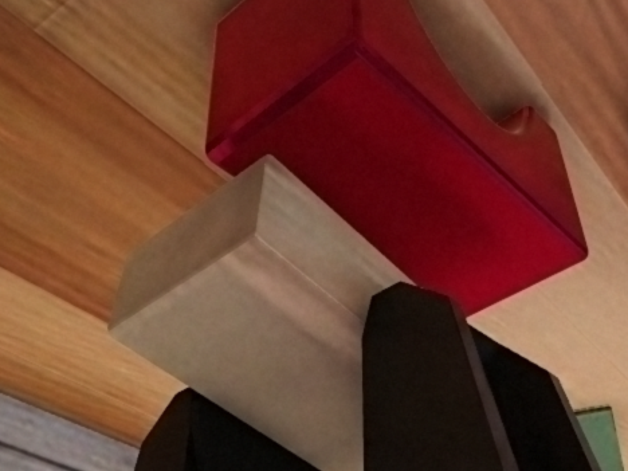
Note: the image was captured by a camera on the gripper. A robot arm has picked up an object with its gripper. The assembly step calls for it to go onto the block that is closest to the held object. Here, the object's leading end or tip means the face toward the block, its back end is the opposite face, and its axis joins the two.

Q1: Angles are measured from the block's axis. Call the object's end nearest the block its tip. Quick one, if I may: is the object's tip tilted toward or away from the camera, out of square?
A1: Away

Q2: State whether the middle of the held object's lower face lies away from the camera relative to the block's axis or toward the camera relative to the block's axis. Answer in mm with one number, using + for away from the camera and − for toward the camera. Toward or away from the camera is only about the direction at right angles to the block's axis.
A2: -1.1

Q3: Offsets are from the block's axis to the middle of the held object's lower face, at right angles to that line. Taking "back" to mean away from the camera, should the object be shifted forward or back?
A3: back

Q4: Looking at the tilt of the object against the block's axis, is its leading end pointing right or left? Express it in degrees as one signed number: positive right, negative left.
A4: 6

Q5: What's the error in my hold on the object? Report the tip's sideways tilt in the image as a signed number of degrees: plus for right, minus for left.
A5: 6°

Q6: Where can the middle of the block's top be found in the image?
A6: (415, 215)

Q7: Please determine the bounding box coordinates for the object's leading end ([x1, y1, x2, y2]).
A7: [127, 149, 555, 459]

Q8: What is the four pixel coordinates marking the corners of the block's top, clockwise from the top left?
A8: (198, 160), (357, 38), (595, 260), (452, 329)

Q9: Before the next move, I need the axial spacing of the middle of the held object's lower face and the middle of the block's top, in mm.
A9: 21.7 mm

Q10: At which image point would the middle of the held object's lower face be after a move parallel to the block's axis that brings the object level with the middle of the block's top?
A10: (351, 216)

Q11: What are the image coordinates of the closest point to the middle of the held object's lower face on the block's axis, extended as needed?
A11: (429, 334)

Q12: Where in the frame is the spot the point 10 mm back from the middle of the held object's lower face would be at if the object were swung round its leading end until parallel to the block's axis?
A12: (363, 400)
